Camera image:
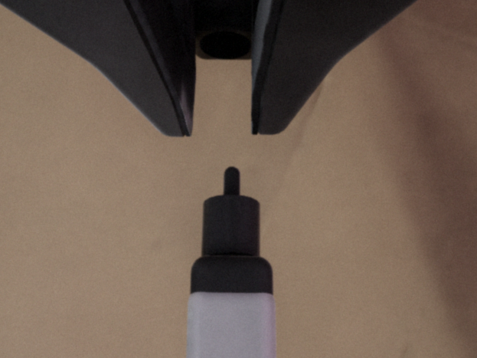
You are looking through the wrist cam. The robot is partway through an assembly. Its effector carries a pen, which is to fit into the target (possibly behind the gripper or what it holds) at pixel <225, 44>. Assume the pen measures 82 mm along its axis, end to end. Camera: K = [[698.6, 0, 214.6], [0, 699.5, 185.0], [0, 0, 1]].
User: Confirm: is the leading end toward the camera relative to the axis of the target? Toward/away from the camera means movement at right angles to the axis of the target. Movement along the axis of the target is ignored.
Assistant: No
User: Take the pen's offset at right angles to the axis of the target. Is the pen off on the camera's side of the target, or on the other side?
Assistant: the other side
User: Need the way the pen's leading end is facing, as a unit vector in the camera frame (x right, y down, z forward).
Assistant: [0.02, -0.93, 0.37]
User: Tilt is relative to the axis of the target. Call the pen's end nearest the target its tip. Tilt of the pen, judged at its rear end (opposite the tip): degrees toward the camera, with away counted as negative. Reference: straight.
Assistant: 10°
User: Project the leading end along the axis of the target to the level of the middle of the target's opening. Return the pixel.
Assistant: [234, 52]
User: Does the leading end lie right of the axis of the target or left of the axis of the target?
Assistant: Right
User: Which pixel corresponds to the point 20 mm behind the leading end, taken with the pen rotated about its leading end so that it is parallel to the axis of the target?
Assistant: [229, 286]
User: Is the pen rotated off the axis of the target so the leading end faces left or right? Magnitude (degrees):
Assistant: 1 degree left
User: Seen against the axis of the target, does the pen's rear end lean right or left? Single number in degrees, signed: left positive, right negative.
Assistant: -1
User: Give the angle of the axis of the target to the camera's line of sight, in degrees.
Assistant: 66
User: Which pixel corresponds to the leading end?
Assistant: [232, 167]
